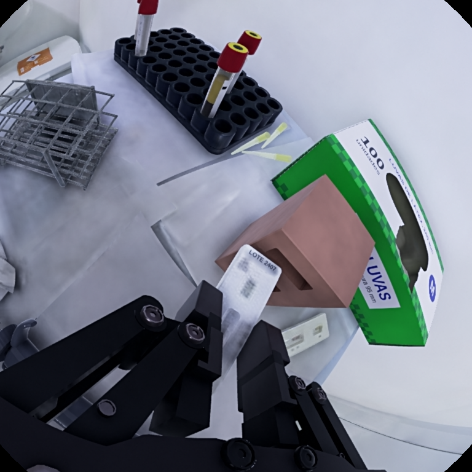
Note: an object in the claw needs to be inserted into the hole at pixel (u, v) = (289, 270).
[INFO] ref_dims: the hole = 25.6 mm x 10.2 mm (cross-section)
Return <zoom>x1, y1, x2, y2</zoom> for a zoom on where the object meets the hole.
<zoom>150, 170, 340, 360</zoom>
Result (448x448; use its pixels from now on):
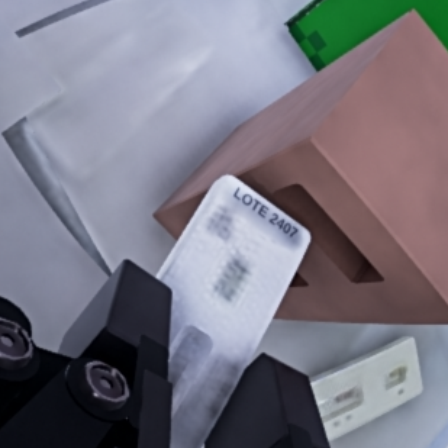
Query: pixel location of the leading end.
(266, 205)
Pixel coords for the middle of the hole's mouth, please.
(328, 237)
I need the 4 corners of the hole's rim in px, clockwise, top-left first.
(269, 192), (298, 181), (386, 281), (352, 283)
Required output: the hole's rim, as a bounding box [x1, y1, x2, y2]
[269, 181, 386, 283]
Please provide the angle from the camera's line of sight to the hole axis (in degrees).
62
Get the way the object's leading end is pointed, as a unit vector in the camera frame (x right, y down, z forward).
[0.48, -0.74, 0.46]
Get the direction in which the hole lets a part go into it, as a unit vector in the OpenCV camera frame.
[0.63, -0.64, 0.44]
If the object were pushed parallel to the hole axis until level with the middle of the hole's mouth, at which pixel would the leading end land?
(277, 192)
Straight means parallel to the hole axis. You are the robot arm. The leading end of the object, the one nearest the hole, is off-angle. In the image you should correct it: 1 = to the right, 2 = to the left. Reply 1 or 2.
1
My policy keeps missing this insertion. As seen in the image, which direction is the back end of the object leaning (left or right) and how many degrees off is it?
Right, 10 degrees
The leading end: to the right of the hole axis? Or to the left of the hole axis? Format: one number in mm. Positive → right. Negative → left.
-12.5
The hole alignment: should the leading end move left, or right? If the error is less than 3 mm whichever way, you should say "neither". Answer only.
Right
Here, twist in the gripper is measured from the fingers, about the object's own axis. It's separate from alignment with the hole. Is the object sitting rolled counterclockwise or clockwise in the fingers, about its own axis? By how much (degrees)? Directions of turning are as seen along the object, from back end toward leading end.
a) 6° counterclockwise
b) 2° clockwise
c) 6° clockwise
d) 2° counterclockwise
a
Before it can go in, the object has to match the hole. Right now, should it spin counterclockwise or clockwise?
clockwise
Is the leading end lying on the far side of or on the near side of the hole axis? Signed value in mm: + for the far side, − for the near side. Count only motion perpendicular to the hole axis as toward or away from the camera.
-1.5
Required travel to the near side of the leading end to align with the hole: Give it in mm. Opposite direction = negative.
-1.5
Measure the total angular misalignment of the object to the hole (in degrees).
10
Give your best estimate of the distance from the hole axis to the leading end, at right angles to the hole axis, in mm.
12.6
